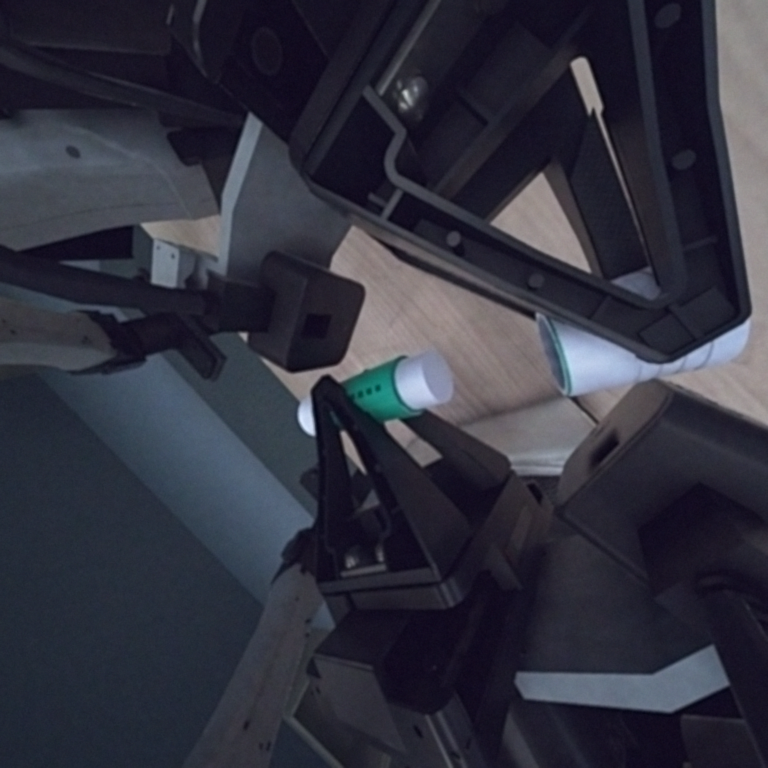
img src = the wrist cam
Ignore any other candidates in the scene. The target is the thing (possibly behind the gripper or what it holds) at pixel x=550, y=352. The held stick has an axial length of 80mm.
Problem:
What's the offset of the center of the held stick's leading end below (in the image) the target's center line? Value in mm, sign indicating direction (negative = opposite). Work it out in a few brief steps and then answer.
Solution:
Leading end at (438, 375), target at (550, 352)
Gap along the axis ≈ 33.2 mm
Pushed straight in, it lands at (542, 343)
Its miss has a component of 10.3 px toward the top of the picture
Scale that way ≈ 3.5 px/mm
Offset = 10.3 / 3.5 = 2.9 mm
So: -2.9
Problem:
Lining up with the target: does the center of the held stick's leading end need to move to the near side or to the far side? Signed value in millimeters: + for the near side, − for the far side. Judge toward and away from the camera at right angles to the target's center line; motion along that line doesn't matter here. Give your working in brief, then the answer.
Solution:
Leading end at (438, 375), target at (550, 352)
Gap along the axis ≈ 33.2 mm
Pushed straight in, it lands at (542, 343)
Its miss has a component of 4.9 px to the far side
Scale that way ≈ 0.52 px/mm
Offset = 4.9 / 0.52 = 9.4 mm
So: 9.4
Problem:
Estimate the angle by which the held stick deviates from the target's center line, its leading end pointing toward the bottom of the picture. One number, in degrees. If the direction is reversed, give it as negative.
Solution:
-1
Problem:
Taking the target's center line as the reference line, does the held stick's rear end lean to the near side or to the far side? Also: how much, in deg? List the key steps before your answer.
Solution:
Leading end at (438, 375)
30 mm back along its center line: (379, 394)
If it were straight, that would be at (369, 396)
The difference has a component of 8.6 px to the far side
At about 1.13 px/mm, that's 8.6 / 1.13 = 7.6 mm
Its rear end leans asin(7.6 / 30) = 15° that way, so its leading end points to the near side
So: far side, 15°
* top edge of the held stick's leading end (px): (429, 348)
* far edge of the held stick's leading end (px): (450, 371)
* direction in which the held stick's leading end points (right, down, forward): [0.72, -0.26, -0.65]
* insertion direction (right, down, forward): [0.86, -0.27, -0.44]
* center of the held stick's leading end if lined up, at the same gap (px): (434, 385)
